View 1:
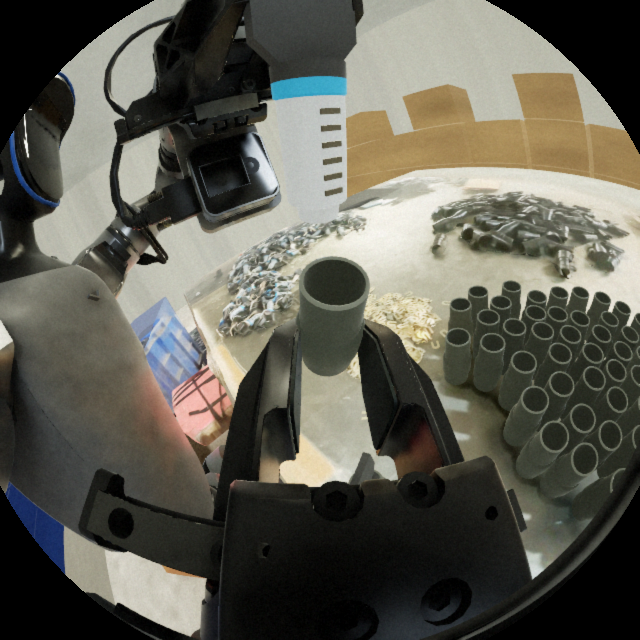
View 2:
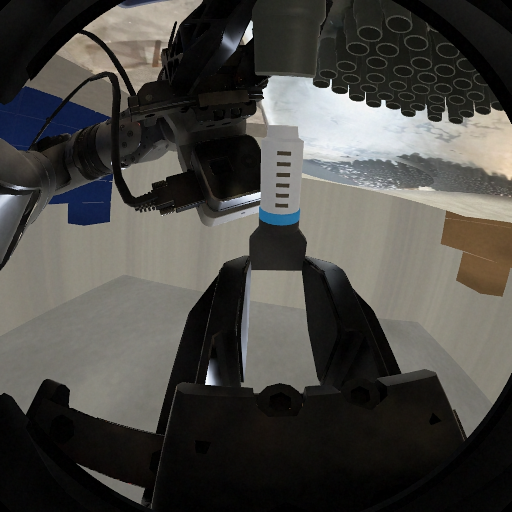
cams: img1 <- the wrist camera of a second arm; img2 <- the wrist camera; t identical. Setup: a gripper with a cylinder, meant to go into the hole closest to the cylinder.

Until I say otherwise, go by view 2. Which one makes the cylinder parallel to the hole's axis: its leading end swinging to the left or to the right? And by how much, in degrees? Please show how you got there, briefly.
Leading end at (283, 125)
50 mm back along its center line: (277, 252)
If it were straight, that would be at (277, 241)
The difference has a component of 0.9 px to the right
At about 2.35 px/mm, that's 0.9 / 2.35 = 0.4 mm
Its tail end leans asin(0.4 / 50) = 0° that way
Answer: 0°
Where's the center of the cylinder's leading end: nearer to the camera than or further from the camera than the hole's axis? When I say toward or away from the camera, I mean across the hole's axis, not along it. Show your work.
View 2: leading end at (283, 125), hole at (285, 75)
View 1: leading end at (318, 214), hole at (335, 279)
Let g be the gap along the axis, d the offset away from view 2's camera, and s the offset to the right in view 2
s ≈ -0.2 mm
In view 2 it looks 17.5 mm out along the axis: 1.0 g + 0.01 d = 17.5
In view 1 it looks -6.0 mm across the axis (right is positive): 0.7 d + 0.71 s = -6.0
Solving: g = 17.6 mm, d = -8.4 mm
Answer: nearer
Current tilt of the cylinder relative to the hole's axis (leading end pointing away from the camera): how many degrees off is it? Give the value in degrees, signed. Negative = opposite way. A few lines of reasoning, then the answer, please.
If it were straight, the cylinder would be seen about 101° from end-on
It's seen about 92° from end-on
Its tail end leans 101 - 92 = 9° nearer to the camera, so its leading end points further from the camera
Answer: 9
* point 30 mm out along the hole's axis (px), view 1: (345, 183)
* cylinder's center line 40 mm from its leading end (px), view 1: (306, 56)
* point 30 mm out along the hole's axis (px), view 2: (282, 152)
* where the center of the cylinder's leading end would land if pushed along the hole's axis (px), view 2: (284, 75)
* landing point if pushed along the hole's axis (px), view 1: (317, 263)
